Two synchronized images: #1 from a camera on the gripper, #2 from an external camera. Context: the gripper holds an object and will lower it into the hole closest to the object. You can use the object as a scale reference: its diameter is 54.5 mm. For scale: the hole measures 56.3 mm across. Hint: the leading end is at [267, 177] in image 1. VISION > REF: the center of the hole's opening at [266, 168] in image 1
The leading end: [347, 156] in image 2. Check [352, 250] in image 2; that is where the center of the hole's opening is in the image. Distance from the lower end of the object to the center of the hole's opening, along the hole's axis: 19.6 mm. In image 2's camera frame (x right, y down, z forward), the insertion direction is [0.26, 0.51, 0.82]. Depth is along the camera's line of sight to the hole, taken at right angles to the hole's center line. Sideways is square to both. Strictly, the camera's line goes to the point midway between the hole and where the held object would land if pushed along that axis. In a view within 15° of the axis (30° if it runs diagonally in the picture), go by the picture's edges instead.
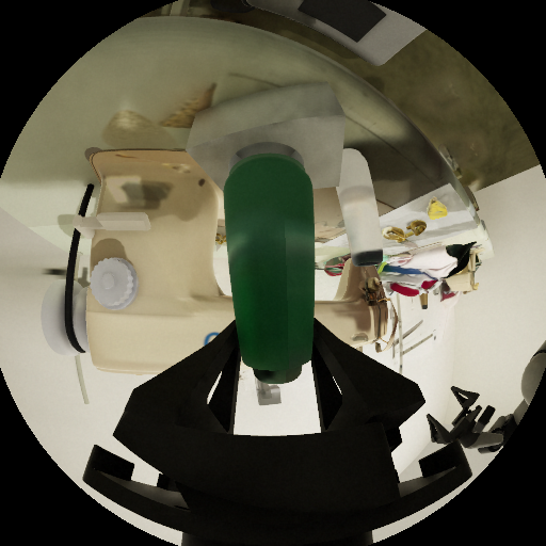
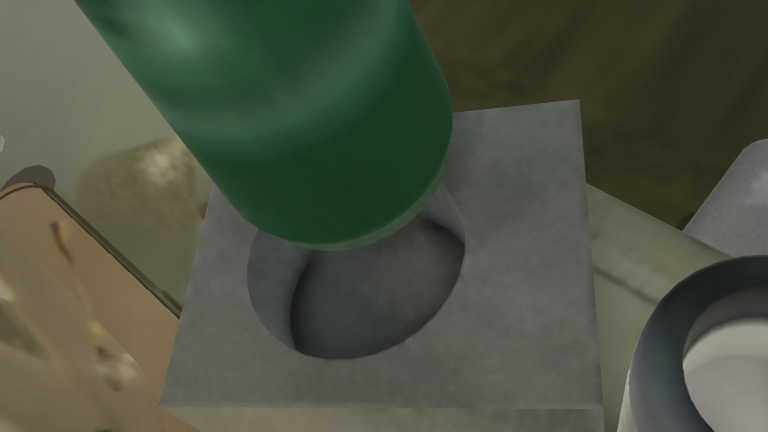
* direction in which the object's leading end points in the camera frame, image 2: [0.28, 0.46, 0.84]
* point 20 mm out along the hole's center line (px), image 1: [267, 190]
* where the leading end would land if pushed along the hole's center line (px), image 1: [266, 155]
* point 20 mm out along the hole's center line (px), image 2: [325, 208]
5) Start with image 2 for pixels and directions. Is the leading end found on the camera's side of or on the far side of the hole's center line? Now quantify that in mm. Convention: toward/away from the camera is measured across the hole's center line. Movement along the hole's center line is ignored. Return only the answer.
far side, 10.5 mm
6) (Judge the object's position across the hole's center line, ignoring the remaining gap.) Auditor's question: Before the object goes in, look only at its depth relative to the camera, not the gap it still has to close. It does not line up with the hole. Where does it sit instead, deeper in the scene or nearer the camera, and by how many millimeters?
Deeper in the scene, 10.5 mm
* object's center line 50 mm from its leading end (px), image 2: [255, 5]
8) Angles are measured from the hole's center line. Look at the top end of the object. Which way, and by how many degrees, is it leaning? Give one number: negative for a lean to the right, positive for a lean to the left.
+3°
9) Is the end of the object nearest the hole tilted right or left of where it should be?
right
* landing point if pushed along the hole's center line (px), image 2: [371, 201]
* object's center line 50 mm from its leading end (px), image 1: [271, 253]
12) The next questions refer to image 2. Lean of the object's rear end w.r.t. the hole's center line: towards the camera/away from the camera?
towards
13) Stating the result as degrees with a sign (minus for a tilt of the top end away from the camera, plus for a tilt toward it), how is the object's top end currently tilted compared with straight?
+2°
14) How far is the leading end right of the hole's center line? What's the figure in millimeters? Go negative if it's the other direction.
10.3
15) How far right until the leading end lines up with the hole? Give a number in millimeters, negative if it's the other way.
-10.3
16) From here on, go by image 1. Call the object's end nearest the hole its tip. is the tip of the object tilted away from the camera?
no
